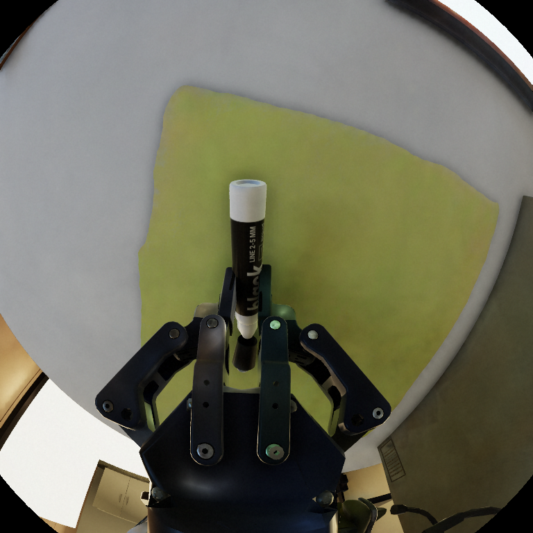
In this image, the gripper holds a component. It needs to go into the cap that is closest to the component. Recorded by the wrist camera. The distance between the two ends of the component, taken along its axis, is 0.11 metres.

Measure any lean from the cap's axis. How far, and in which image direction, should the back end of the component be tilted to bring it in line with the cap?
6° to the right
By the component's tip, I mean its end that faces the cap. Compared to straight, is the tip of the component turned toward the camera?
No
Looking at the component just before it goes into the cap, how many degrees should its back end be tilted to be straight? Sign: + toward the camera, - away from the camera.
-14°
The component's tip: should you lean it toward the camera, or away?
toward
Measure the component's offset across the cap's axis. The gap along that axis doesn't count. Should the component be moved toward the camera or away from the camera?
toward the camera
